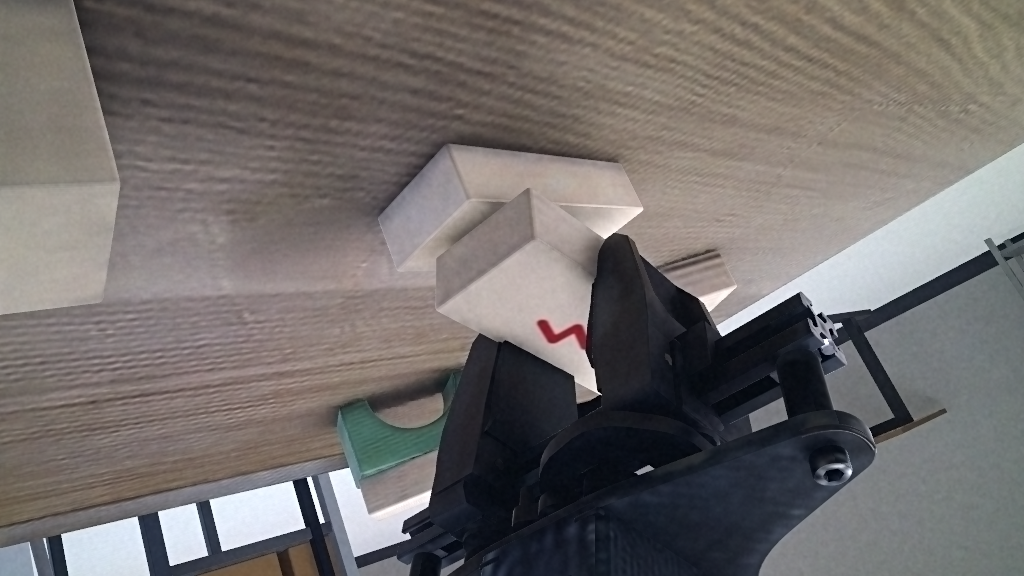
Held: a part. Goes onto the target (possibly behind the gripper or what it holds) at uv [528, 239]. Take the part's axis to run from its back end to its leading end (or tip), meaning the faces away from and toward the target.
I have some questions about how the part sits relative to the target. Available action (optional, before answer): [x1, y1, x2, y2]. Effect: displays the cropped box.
[330, 10, 800, 480]
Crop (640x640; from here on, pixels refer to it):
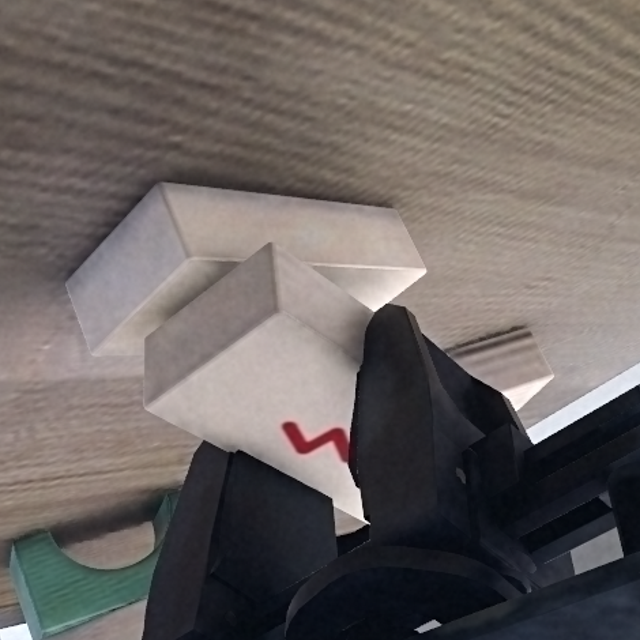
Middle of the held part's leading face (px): (332, 370)
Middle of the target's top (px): (270, 312)
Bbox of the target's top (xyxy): [88, 257, 431, 359]
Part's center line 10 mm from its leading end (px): (338, 417)
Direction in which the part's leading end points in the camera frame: [-0.06, -0.77, 0.64]
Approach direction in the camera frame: [-0.37, -0.87, 0.32]
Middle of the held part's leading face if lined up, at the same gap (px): (304, 388)
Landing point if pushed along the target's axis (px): (297, 293)
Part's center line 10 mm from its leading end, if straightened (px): (355, 422)
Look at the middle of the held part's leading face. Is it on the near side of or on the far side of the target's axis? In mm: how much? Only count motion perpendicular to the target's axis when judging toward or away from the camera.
2.8 mm to the near side
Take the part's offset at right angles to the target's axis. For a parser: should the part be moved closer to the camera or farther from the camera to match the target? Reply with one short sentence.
It should be moved farther from the camera.
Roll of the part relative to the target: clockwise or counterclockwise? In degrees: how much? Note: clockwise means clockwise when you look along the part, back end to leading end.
9 degrees clockwise
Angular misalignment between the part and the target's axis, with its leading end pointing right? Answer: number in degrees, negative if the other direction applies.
13
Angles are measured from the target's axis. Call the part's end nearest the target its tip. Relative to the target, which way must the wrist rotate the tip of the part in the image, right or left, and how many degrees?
Left, 13 degrees
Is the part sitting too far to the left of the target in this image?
No
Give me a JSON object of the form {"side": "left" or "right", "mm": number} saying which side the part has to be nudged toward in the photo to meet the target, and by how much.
{"side": "left", "mm": 5.7}
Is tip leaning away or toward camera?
away
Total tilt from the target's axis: 26 degrees
